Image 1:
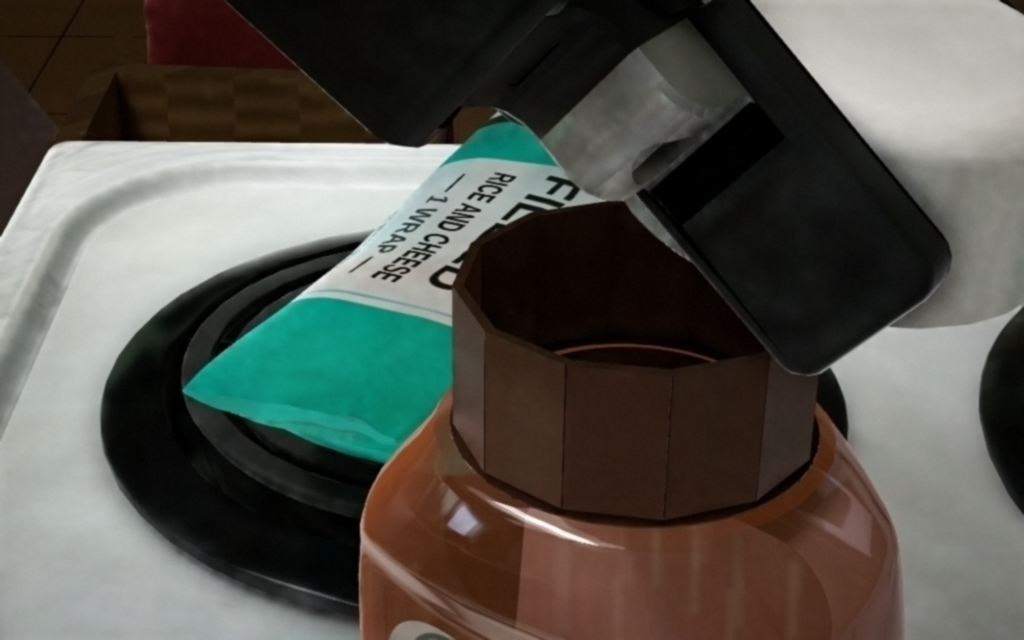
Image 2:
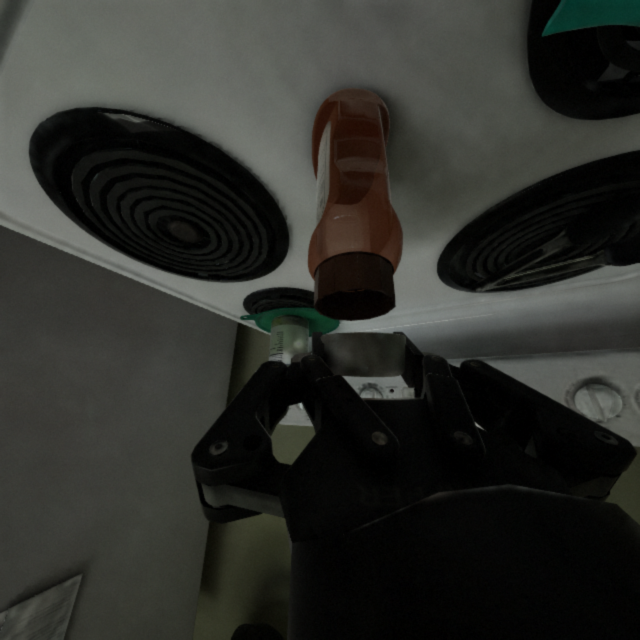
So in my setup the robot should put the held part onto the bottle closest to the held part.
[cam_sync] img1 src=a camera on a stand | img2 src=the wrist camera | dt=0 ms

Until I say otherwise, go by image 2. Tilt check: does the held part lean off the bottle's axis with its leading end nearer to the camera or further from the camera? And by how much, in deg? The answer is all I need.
nearer, 10°
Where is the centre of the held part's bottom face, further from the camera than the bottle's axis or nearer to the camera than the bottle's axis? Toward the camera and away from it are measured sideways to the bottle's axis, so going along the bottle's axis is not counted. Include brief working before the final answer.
Image 2: leading end at [361, 337], bottle at [354, 307]
Image 1: leading end at [826, 203], bottle at [641, 278]
Let g be the gap along the axis, d the offset away from image 2's camera, and s the offset to the right in image 2
s ≈ 3.9 mm
In image 2 it looks 19.8 mm out along the axis: 0.92 g + 0.4 d - 0.01 s = 19.8
In image 1 it looks 22.0 mm across the axis (right is positive): 0.97 d + 0.23 s = 22.0
Solving: g = 12.1 mm, d = 21.8 mm
Final answer: further
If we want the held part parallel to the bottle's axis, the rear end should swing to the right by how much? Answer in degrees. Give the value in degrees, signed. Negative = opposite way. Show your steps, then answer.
Leading end at [361, 337]
20 mm back along its center line: [362, 368]
If it were straight, that would be at [363, 367]
The difference has a component of 0.7 px to the left
At about 1.6 px/mm, that's 0.7 / 1.6 = 0.4 mm
Its rear end leans asin(0.4 / 20) = 1° that way, so its leading end points to the right
Final answer: +1
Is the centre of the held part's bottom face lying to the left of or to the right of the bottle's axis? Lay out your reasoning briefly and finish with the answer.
Leading end at [361, 337], bottle at [354, 307]
Gap along the axis ≈ 12.1 mm
Pushed straight on, it lands at [361, 319]
Its miss has a component of 6.2 px to the right
Scale that way ≈ 1.6 px/mm
Offset = 6.2 / 1.6 = 3.9 mm
Final answer: right
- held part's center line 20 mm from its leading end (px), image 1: [872, 56]
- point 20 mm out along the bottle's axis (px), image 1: [649, 133]
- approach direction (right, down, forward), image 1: [-0.01, 0.87, 0.48]
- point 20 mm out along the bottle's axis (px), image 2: [355, 339]
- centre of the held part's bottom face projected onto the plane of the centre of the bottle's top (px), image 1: [817, 291]
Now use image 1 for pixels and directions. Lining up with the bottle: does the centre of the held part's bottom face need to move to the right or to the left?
left
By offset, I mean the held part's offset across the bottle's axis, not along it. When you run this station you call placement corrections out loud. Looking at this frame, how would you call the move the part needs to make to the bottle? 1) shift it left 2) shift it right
1
